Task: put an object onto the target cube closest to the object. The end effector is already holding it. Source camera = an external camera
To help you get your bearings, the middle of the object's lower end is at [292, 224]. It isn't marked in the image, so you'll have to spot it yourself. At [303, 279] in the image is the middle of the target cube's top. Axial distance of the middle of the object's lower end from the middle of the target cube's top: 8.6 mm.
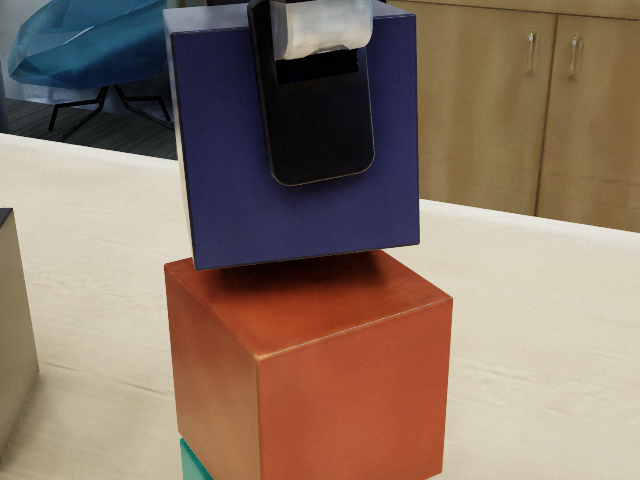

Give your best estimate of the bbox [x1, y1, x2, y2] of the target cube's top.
[161, 218, 456, 359]
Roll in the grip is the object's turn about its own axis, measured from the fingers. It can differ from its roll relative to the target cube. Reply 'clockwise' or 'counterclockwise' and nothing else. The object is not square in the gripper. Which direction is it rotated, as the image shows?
clockwise
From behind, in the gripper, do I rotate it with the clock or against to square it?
against
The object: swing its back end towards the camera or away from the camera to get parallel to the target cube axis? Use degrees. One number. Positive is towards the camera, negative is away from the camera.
6
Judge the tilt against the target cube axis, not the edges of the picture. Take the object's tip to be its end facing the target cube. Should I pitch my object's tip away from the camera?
Yes.
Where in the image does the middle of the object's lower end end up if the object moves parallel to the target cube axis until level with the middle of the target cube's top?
[292, 256]
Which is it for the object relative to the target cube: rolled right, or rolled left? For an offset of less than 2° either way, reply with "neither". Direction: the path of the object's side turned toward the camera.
Left
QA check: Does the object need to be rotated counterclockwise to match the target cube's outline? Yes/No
Yes
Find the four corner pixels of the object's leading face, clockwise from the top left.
[183, 205], [368, 185], [420, 245], [194, 272]
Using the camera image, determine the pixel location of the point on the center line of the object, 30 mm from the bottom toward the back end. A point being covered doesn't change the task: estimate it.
[283, 100]
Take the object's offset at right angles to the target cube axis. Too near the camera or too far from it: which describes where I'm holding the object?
Too far from it.
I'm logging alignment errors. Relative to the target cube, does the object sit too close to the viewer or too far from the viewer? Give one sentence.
It sits too far from the viewer.
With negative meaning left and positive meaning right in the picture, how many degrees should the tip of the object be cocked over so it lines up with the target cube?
-3°
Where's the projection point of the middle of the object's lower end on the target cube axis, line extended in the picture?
[303, 245]
